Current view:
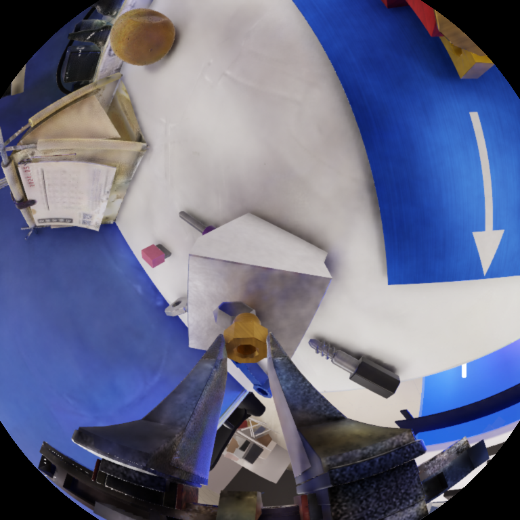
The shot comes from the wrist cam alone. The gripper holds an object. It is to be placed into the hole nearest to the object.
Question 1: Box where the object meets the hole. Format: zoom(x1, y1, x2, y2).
zoom(190, 270, 320, 400)
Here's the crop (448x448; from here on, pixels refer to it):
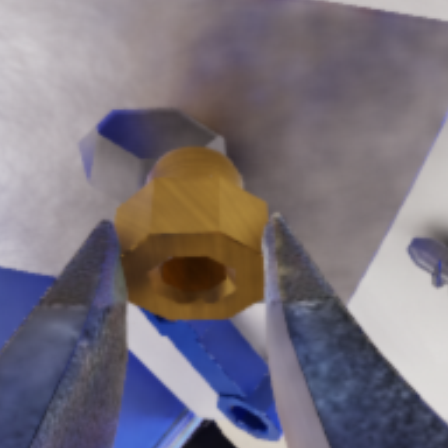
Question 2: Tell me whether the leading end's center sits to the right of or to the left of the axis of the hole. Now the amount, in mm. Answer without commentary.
right, 7 mm
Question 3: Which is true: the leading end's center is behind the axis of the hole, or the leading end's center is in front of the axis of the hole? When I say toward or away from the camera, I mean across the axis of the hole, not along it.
behind
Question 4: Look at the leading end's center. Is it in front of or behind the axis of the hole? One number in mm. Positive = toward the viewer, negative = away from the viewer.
-2
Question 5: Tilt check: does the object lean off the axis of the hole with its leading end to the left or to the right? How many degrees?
0°
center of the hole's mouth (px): (153, 162)
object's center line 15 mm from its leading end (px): (193, 244)
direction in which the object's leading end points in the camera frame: [-0.03, -0.51, 0.86]
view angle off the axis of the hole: 45°
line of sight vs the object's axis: 47°
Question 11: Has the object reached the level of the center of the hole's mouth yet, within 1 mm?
yes
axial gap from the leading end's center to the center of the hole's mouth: 0 mm
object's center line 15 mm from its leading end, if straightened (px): (192, 243)
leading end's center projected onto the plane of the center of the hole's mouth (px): (195, 172)
